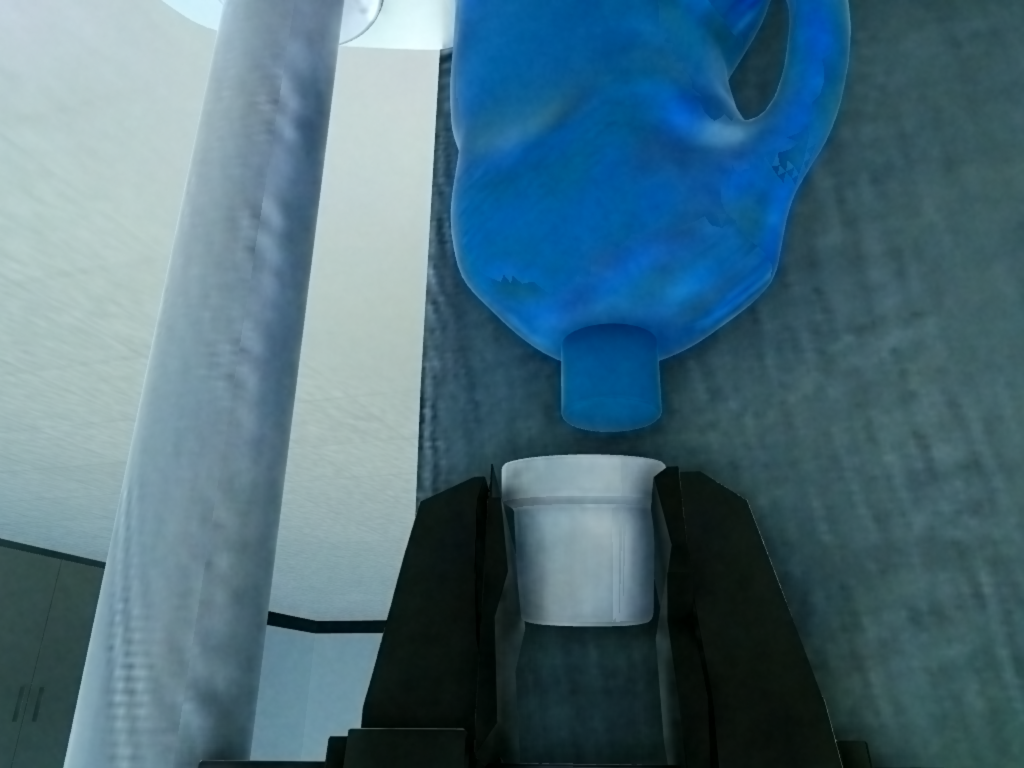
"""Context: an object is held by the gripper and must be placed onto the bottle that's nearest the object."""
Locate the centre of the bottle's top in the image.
[611, 416]
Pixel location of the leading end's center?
[583, 465]
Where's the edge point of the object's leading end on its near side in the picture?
[581, 453]
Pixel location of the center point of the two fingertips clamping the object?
[583, 494]
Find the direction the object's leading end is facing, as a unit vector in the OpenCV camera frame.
[0.00, -0.97, 0.23]
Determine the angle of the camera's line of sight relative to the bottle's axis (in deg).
70°
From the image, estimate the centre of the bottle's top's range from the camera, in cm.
12.2 cm
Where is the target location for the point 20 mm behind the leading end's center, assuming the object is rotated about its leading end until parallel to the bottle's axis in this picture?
[584, 595]
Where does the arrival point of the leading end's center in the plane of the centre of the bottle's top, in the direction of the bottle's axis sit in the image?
[582, 424]
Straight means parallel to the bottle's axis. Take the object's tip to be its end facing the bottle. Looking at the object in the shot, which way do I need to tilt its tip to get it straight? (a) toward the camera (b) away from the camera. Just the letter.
b
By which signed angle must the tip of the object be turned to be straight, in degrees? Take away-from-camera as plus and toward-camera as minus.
+10°
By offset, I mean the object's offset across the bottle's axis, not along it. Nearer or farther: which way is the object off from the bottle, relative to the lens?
Farther
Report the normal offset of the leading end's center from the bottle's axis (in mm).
5.7 mm
